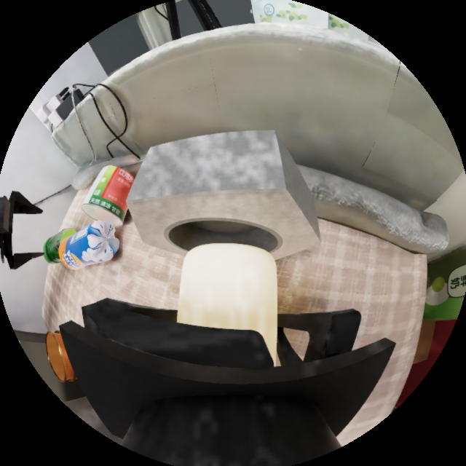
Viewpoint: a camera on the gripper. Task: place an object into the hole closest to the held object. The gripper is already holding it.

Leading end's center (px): [230, 256]

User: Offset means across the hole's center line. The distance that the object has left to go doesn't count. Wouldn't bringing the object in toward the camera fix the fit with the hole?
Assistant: Yes
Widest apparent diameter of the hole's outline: 110 px
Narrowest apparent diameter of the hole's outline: 36 px
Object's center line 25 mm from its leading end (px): [228, 287]
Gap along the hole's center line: 4 mm
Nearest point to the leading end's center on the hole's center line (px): [222, 250]

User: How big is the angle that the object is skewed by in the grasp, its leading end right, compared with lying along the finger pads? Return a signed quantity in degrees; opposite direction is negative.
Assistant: -1.8
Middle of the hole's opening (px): [222, 244]
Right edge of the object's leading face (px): [269, 257]
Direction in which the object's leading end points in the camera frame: [0.04, -0.91, 0.41]

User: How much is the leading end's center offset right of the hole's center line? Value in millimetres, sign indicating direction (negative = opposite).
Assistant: 6

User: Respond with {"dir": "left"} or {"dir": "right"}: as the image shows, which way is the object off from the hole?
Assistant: {"dir": "right"}
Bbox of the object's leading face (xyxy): [189, 241, 270, 265]
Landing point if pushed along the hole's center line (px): [230, 251]

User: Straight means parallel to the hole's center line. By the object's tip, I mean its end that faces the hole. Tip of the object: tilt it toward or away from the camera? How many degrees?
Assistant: Toward, 1.9°

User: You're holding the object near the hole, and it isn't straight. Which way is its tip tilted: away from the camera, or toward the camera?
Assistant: away
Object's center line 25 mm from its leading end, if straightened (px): [228, 287]
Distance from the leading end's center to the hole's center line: 17 mm
